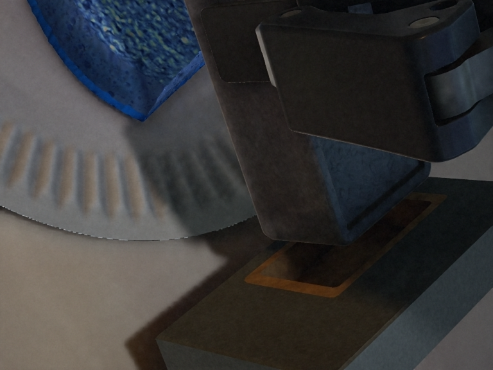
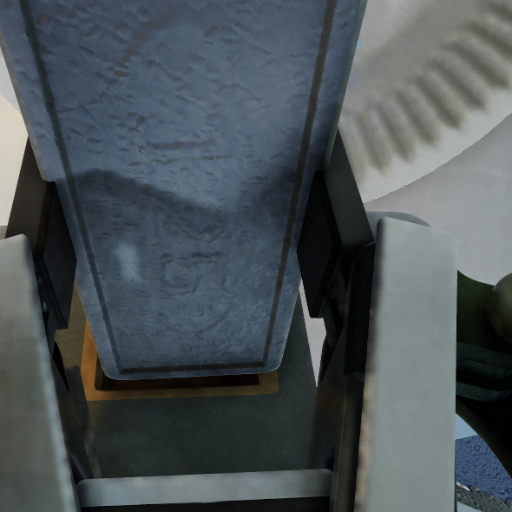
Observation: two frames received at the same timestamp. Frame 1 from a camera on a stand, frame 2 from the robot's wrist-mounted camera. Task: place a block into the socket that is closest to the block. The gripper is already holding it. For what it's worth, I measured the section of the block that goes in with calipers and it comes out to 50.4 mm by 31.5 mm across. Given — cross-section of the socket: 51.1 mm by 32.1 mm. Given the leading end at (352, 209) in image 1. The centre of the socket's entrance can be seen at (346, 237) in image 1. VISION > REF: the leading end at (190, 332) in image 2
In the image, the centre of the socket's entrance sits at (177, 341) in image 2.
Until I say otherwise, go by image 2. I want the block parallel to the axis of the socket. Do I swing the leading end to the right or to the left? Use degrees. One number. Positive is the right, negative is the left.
1.3

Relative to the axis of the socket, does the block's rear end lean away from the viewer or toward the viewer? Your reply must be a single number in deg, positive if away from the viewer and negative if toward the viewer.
1.2

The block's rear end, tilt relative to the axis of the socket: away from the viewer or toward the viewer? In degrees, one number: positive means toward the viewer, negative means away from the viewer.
-1.2

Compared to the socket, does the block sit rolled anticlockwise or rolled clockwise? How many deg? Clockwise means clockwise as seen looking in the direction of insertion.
1.4 deg anticlockwise

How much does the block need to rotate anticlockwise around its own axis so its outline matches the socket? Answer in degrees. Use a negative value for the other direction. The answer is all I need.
-1.4

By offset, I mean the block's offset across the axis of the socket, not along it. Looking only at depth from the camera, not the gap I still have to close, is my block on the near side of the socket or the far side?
It's on the near side.

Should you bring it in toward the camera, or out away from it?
Out away from it

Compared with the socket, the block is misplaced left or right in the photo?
Right

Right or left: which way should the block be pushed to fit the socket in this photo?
It should be pushed to the left.
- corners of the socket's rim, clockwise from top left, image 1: (257, 274), (354, 194), (434, 201), (337, 288)
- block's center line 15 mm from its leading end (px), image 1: (338, 165)
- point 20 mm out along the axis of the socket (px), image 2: (173, 307)
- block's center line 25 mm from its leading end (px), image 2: (188, 283)
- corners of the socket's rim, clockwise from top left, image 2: (101, 302), (253, 296), (263, 385), (93, 391)
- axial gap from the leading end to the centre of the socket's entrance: 7.9 mm
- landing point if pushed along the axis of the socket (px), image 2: (191, 345)
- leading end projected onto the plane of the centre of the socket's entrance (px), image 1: (358, 231)
